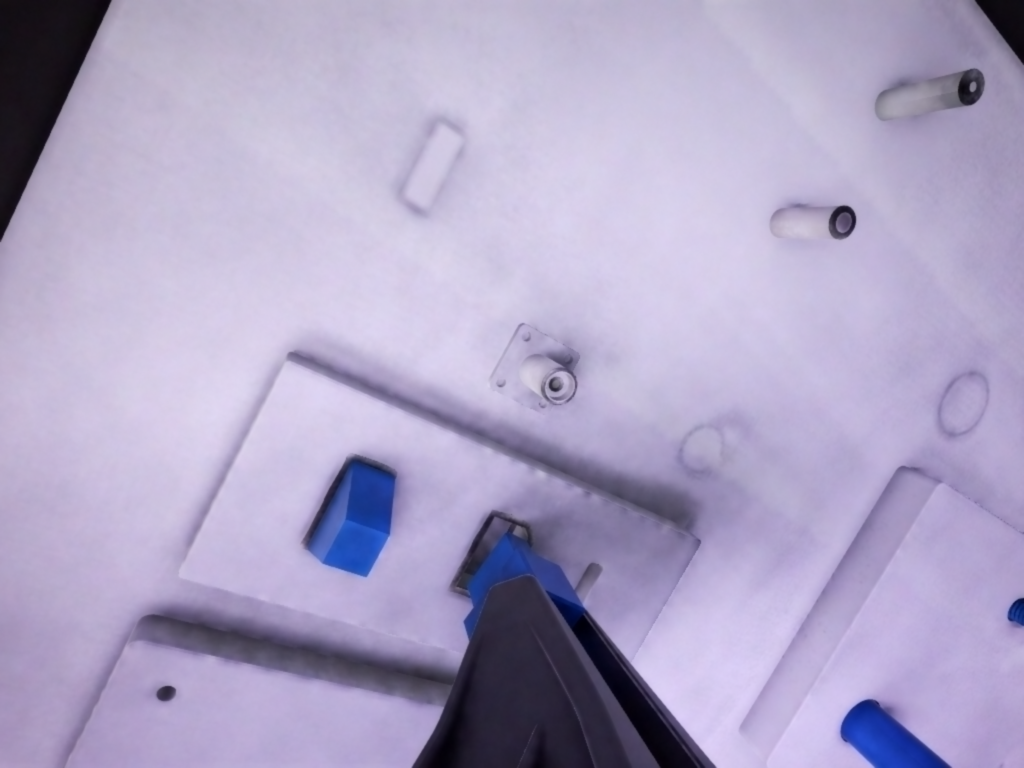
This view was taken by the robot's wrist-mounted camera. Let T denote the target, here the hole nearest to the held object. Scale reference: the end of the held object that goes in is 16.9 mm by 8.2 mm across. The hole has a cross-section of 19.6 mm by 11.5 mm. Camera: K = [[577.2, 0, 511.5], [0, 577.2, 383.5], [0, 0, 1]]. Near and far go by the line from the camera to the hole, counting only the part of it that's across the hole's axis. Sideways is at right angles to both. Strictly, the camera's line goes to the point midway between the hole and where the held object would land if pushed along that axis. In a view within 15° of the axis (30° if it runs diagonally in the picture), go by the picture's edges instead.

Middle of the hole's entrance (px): [495, 558]
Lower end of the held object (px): [499, 565]
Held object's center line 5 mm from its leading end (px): [505, 578]
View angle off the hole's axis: 35°
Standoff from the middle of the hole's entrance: 3.1 mm
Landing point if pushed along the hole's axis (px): [495, 558]

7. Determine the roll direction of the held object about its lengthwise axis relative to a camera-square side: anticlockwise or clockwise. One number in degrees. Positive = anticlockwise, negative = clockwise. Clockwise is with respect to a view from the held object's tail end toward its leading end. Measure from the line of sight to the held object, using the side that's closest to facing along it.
35

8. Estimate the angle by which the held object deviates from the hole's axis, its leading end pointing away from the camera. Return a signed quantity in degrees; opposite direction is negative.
-1

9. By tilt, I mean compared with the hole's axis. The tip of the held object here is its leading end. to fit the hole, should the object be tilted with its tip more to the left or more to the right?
left

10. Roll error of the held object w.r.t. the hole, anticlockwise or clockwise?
Clockwise

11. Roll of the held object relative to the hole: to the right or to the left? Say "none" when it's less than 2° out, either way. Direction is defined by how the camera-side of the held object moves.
Right
